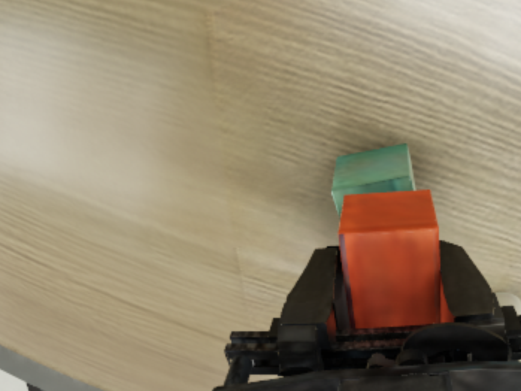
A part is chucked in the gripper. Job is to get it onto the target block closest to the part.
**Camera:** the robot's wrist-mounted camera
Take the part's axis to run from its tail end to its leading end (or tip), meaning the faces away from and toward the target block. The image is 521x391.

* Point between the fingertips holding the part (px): (392, 272)
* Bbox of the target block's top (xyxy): [329, 175, 437, 306]
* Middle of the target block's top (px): (387, 247)
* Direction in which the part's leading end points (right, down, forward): [-0.01, -0.32, 0.95]
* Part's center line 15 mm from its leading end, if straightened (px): (393, 290)
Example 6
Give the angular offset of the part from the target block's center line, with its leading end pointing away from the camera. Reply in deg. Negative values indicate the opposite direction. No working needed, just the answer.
9
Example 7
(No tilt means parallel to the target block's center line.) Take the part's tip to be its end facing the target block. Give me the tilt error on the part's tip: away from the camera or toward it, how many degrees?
Away from the camera, 9°
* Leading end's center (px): (392, 264)
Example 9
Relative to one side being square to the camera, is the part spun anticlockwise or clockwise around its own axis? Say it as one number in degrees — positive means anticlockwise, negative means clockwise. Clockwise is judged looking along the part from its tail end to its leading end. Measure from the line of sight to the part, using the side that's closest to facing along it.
2
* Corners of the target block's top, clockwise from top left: (329, 191), (411, 175), (437, 294), (368, 306)
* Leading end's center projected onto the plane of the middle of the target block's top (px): (392, 246)
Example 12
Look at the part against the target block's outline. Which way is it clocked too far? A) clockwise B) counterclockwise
A
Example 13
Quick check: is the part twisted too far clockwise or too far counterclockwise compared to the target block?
clockwise
